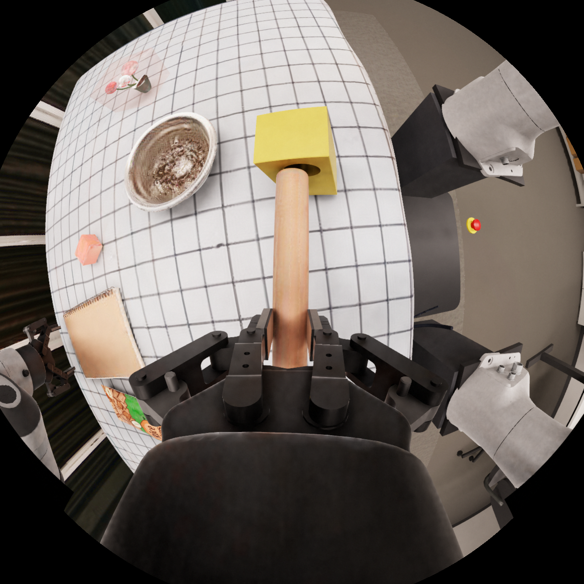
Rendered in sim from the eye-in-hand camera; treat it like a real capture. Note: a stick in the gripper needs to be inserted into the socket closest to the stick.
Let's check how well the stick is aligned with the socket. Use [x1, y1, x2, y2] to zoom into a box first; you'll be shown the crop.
[240, 120, 400, 280]
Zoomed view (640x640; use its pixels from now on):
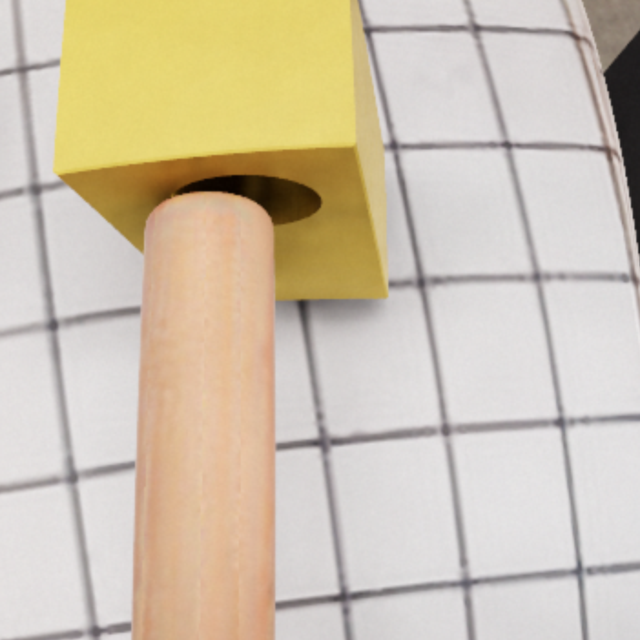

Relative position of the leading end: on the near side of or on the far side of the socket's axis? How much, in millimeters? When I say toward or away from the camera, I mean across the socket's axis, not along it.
Near side, 0.7 mm

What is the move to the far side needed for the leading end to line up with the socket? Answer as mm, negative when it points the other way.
0.7
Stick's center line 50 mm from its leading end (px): [205, 430]

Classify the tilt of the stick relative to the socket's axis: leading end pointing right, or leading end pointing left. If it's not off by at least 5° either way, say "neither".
neither
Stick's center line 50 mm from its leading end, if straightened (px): [205, 440]
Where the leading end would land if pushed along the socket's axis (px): [208, 201]
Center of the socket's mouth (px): [245, 202]

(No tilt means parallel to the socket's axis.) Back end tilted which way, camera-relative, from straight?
Toward the camera.
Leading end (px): [208, 216]

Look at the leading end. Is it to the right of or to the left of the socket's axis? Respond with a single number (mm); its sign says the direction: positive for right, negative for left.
-7.8

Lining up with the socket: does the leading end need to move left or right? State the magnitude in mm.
Right, 7.8 mm
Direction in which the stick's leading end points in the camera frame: [0.01, -1.00, 0.03]
